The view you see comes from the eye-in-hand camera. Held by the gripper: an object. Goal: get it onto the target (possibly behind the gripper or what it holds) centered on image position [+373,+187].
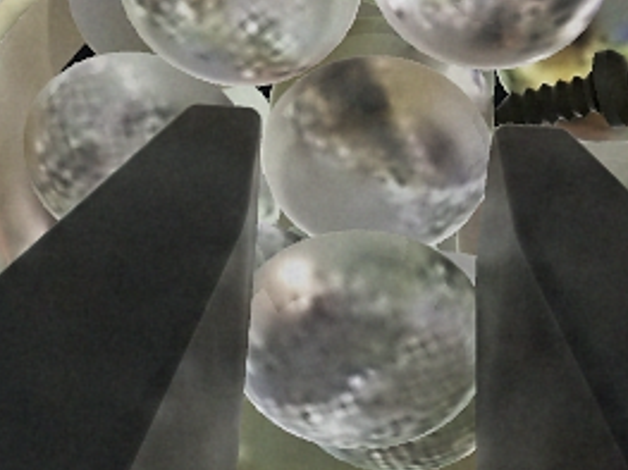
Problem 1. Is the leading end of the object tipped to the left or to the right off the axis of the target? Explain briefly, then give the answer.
Leading end at (360, 332)
10 mm back along its center line: (358, 448)
If it were straight, that would be at (347, 449)
The difference has a component of 10.0 px to the right
At about 18.14 px/mm, that's 10.0 / 18.14 = 0.6 mm
Its rear end leans asin(0.6 / 10) = 3° that way, so its leading end points to the left
Answer: left
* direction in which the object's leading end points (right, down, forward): [-0.01, -0.56, 0.83]
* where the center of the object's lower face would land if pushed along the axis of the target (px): (374, 193)
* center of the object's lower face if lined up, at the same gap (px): (358, 325)
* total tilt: 3 degrees
